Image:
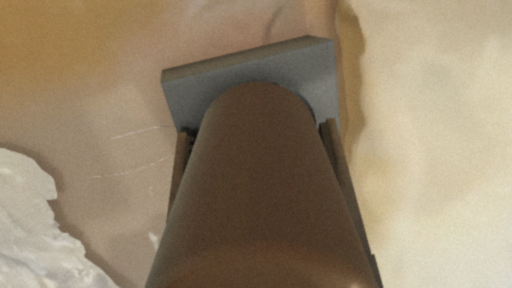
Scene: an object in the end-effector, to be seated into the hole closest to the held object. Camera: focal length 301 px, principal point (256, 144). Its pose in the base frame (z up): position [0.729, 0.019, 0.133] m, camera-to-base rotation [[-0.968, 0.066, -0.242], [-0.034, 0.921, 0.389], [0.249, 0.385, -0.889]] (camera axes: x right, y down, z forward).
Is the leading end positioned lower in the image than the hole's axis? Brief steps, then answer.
Leading end at (258, 138), hole at (265, 138)
Gap along the axis ≈ 6.7 mm
Pushed straight in, it lands at (254, 133)
Its miss has a component of 5.8 px up in the image
Scale that way ≈ 1.8 px/mm
Offset = 5.8 / 1.8 = 3.2 mm
Final answer: no
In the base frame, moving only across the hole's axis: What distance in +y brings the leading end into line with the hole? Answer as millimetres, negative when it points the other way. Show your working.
Move right ≈ 5.5 mm, along [-1.00, -0.04, 0.00]
Move down in the image ≈ 3.2 mm, along [-0.04, 1.00, 0.00]
y: 5.5 × -0.04 + 3.2 × 1.0 = 3.0 mm
Final answer: 3.0
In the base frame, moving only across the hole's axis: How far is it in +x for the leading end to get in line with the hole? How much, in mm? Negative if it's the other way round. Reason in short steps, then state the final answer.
Move right ≈ 5.5 mm, along [-1.00, -0.04, 0.00]
Move down in the image ≈ 3.2 mm, along [-0.04, 1.00, 0.00]
x: 5.5 × -1.0 + 3.2 × -0.04 = -5.6 mm
Final answer: -5.6
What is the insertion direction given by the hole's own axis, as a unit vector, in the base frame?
[0.00, 0.00, -1.00]
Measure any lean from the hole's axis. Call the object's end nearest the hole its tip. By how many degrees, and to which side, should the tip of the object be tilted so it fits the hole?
15° to the left
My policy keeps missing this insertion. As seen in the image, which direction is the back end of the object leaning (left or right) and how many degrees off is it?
Left, 15 degrees
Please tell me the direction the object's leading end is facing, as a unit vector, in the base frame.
[-0.25, -0.01, -0.97]
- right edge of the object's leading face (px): (315, 138)
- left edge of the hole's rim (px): (209, 143)
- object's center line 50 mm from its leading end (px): (258, 194)
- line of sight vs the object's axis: 23 deg
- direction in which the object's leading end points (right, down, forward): [0.00, -0.40, 0.92]
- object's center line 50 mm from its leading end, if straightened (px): (295, 191)
